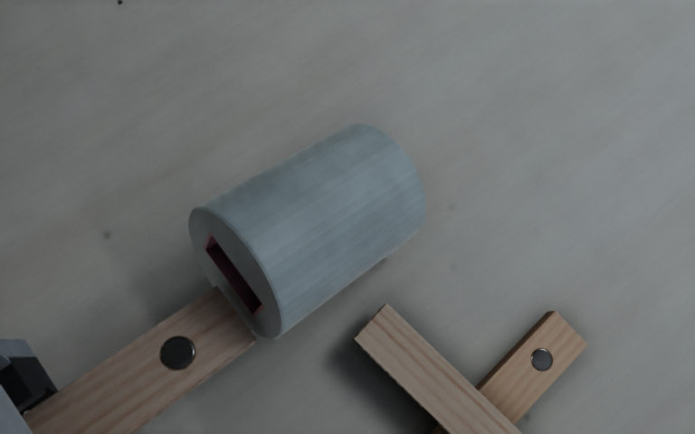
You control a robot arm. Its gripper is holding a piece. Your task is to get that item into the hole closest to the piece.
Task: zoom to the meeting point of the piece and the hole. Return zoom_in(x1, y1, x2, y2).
zoom_in(60, 150, 340, 430)
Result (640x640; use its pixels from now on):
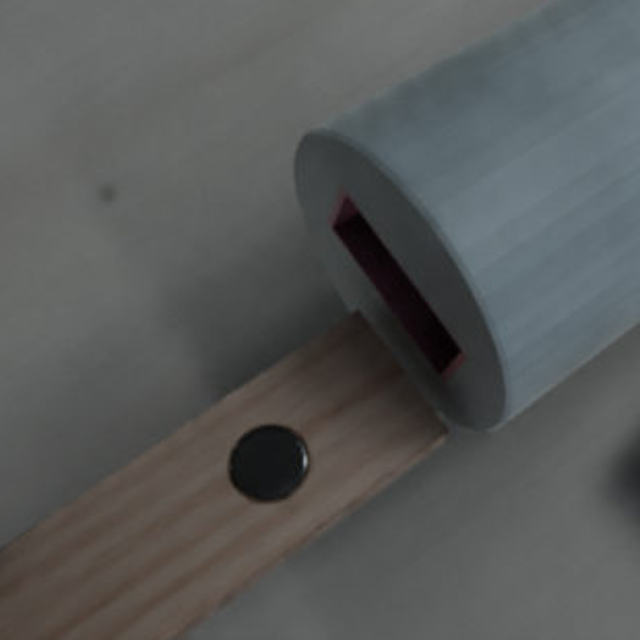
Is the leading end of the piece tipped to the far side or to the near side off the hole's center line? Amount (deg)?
Near side, 7.2 degrees
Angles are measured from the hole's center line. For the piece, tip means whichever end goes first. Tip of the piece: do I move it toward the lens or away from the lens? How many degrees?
Away from the lens, 7.2°
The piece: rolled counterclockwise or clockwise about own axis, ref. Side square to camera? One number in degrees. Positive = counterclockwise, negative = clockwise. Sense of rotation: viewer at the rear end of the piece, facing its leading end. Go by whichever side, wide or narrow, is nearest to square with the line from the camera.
+9.9
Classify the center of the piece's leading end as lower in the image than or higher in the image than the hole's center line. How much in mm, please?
Lower, 8.9 mm
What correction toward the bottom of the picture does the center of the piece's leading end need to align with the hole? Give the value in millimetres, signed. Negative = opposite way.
-8.9
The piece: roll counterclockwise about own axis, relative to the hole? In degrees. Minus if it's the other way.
+4.7
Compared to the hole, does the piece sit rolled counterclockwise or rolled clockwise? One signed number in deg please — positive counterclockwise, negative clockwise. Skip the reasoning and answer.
+4.7
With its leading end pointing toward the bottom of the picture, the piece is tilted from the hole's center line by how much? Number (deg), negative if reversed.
-1.1
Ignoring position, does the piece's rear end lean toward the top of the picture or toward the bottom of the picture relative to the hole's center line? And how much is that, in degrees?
Down, 1.1 degrees
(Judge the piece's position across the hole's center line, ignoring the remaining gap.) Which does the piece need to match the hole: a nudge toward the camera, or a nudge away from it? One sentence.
It needs a nudge toward the camera.
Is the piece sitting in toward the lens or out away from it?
out
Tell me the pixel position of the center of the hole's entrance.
(394, 286)
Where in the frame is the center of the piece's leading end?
(402, 376)
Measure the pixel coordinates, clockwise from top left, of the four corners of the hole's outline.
(346, 193), (461, 350), (439, 375), (332, 227)
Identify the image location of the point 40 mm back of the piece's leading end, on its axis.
(77, 608)
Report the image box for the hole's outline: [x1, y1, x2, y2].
[332, 193, 461, 375]
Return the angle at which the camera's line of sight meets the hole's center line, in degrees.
71.2 degrees
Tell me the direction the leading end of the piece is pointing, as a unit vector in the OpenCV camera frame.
[0.75, -0.52, 0.42]
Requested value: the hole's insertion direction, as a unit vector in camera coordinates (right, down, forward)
[0.71, -0.47, 0.53]
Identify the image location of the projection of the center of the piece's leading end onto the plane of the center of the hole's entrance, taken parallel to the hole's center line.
(416, 366)
